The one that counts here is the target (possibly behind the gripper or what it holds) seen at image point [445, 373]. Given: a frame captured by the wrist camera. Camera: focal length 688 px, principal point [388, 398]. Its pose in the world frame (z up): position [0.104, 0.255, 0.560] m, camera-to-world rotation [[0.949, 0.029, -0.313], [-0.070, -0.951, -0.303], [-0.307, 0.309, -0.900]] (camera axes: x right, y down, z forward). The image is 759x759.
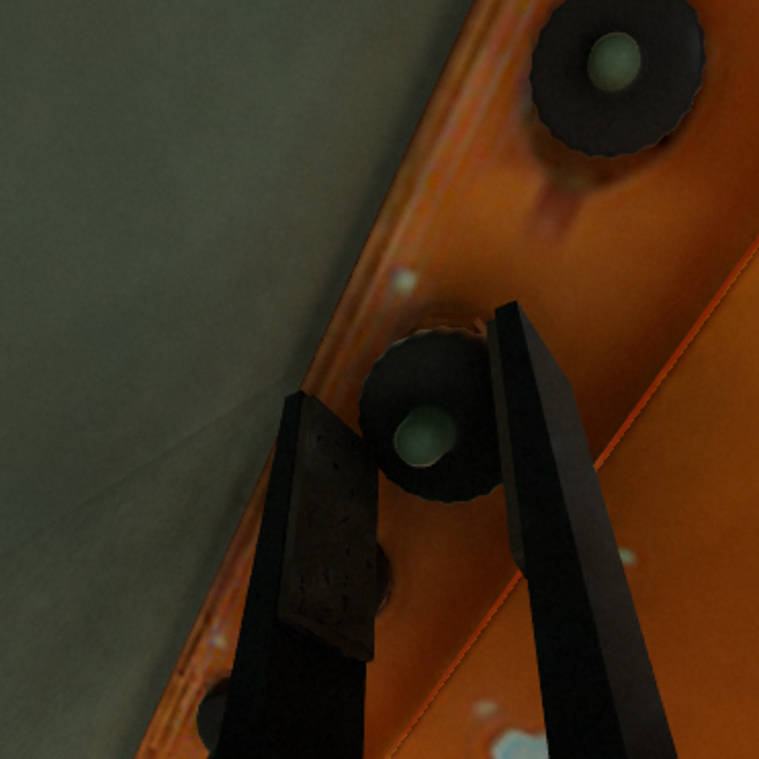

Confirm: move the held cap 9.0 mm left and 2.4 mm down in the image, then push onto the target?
No. Tilt the held cap's rear end 2 degrees right and 3 degrees down in the image, pivoting on its leading end. Then make that move, and push it straight on.
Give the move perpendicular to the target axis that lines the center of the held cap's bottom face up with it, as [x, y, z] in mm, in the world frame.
[-9.2, -1.8, 0.0]
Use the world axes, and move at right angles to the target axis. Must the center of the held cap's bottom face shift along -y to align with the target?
yes
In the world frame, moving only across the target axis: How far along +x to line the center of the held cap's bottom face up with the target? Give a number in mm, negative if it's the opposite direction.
-9.2
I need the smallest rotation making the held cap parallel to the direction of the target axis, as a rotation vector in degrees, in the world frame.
[3, 2, 0]
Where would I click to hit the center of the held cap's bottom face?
[450, 410]
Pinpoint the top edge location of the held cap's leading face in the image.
[454, 324]
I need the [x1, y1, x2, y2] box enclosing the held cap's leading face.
[370, 324, 538, 491]
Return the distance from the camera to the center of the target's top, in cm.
17.7 cm
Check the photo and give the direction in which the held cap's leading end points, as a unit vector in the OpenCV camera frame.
[0.35, -0.25, 0.90]
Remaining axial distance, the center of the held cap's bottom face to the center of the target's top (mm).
33.2 mm
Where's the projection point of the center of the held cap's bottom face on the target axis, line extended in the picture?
[408, 416]
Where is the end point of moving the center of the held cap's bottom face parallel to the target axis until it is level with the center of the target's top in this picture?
[480, 367]
